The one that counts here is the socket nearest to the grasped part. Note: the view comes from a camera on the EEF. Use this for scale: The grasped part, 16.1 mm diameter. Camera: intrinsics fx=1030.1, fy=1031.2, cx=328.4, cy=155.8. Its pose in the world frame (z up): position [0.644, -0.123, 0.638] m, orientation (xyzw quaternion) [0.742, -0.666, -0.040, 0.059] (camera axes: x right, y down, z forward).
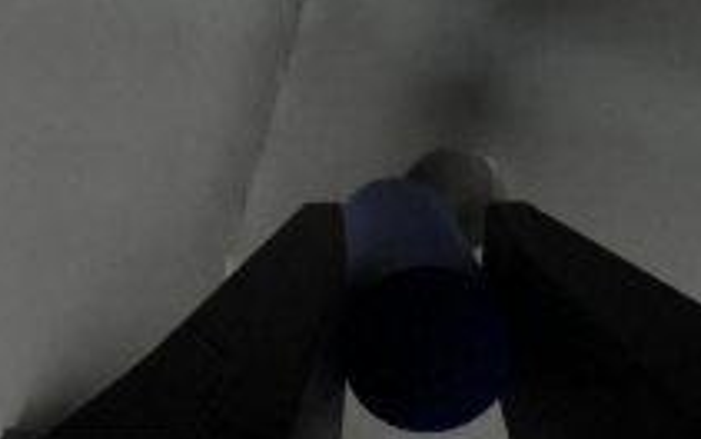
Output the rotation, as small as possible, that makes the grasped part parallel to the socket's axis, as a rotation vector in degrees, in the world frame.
[1, 1, 0]

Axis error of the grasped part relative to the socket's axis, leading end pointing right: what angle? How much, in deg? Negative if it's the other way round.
0.9

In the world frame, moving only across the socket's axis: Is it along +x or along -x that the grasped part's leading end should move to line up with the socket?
+x

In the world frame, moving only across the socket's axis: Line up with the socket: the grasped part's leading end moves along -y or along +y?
-y

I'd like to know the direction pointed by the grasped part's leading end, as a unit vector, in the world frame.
[0.01, -0.01, -1.00]

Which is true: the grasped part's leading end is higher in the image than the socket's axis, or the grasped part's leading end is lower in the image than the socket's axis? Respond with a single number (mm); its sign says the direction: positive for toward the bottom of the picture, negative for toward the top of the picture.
1.5

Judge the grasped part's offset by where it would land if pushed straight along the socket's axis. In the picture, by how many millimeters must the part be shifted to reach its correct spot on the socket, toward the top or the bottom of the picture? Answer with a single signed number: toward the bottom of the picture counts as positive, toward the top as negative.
-1.5 mm

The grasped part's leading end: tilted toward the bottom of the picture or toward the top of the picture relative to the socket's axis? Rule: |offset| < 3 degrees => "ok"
ok
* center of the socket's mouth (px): [454, 199]
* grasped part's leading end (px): [393, 233]
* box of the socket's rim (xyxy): [400, 146, 508, 252]
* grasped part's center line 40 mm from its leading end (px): [419, 322]
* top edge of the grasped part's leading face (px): [394, 176]
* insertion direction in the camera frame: [-0.02, -0.14, 0.99]

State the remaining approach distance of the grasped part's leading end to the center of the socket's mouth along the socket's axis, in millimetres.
Hard to tell from nearly end-on: roughly 3 to 20 mm. A side view would settle it.
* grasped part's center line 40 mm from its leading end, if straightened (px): [425, 319]
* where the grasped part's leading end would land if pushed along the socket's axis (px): [385, 210]
